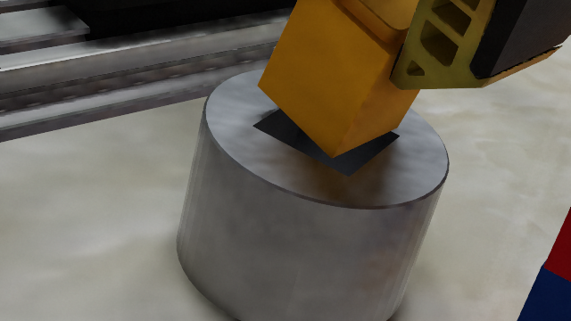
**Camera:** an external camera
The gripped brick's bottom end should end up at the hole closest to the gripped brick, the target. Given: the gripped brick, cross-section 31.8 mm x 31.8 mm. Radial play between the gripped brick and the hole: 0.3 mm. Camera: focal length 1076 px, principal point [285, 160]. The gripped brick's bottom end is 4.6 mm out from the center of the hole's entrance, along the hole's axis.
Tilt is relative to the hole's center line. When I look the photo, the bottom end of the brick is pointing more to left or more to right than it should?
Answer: left
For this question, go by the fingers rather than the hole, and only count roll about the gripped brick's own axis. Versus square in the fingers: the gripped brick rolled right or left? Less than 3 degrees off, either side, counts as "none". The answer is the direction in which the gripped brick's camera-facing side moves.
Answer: none
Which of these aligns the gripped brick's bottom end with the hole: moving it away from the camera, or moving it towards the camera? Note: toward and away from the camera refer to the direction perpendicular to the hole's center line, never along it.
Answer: Towards
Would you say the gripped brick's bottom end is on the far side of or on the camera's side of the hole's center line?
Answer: Far side
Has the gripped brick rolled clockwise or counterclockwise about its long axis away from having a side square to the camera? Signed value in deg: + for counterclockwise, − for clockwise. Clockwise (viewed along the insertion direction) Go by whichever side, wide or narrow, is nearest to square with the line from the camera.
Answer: -25
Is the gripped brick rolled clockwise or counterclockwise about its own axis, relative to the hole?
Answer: Clockwise
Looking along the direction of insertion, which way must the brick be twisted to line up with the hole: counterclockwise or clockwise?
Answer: counterclockwise
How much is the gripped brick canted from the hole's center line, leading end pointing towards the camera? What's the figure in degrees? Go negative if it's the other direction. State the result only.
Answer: -7
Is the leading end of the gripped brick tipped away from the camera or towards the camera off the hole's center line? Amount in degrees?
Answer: Away, 7 degrees
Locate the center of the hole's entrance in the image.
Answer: [327, 131]
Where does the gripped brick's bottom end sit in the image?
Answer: [328, 107]
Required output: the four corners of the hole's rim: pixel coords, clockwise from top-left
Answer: [252, 125], [309, 89], [400, 135], [348, 177]
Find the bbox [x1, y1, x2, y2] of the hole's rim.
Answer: [252, 89, 400, 177]
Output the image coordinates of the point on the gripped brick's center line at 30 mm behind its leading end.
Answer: [370, 28]
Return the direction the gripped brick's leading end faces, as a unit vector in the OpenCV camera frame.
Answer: [-0.36, 0.69, 0.63]
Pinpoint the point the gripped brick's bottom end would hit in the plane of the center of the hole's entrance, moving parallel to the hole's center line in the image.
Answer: [324, 120]
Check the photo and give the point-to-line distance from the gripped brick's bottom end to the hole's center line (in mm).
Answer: 5.9 mm
